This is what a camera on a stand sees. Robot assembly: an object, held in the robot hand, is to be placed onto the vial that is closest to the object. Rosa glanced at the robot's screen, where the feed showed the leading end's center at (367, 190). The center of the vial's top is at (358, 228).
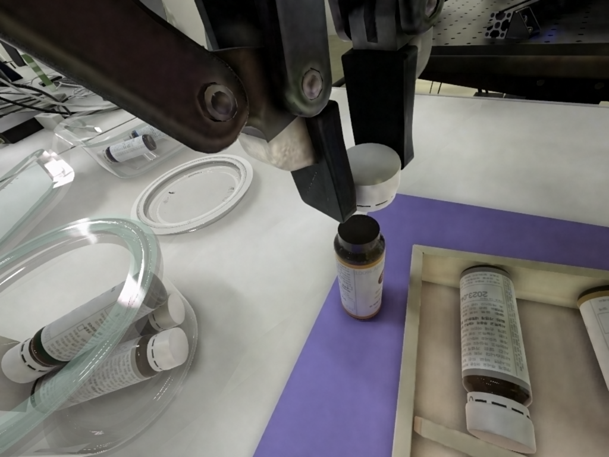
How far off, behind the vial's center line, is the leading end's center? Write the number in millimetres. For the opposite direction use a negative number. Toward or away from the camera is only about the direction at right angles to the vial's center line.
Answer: -1.0

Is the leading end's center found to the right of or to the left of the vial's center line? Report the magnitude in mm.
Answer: 3.8 mm right

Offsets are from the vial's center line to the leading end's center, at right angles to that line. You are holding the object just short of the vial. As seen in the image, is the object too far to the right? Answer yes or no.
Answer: Yes

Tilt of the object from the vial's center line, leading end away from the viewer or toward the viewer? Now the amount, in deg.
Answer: 8 degrees away

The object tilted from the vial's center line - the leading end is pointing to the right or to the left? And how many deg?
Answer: 0 degrees

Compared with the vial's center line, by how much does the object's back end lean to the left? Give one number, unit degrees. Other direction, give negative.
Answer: 0

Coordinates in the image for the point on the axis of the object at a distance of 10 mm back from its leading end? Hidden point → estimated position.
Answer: (367, 170)

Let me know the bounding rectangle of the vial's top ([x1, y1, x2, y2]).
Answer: [337, 214, 379, 244]

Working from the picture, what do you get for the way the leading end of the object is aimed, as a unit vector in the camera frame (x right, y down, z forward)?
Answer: [0.20, 0.57, 0.80]

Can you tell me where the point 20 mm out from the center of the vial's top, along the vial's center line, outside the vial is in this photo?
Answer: (356, 193)

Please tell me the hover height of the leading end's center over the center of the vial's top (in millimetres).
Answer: 21.8

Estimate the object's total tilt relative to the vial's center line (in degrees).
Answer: 8
